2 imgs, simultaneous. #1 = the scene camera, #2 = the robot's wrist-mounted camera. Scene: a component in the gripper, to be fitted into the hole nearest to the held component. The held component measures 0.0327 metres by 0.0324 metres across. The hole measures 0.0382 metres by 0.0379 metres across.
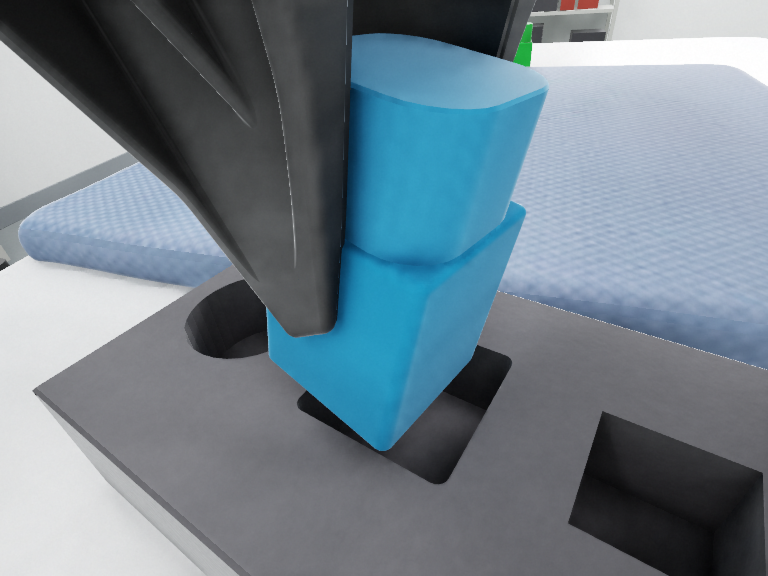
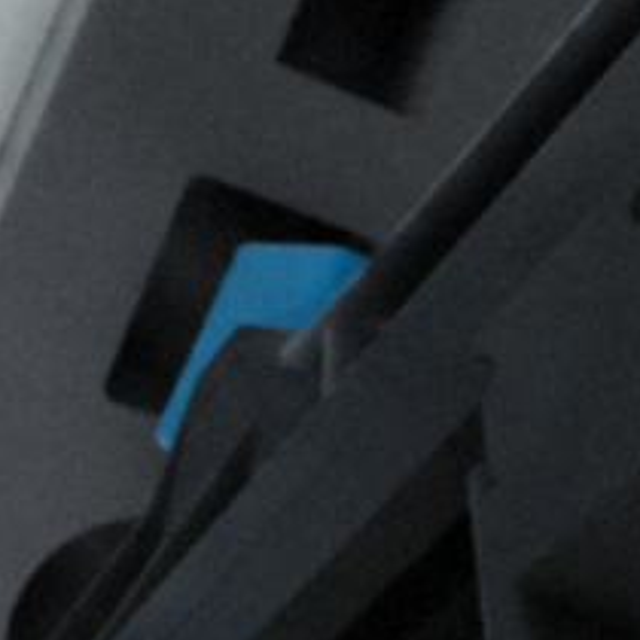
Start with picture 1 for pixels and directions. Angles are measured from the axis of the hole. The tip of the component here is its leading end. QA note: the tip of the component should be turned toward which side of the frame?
Right

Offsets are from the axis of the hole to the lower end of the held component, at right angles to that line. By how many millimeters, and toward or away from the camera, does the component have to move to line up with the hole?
1 mm away from the camera.

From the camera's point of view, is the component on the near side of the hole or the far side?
The near side.

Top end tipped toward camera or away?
toward

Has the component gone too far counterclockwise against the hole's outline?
No

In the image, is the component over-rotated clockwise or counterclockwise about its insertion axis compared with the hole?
clockwise

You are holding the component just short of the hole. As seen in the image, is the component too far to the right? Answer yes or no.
No

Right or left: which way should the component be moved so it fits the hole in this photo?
right
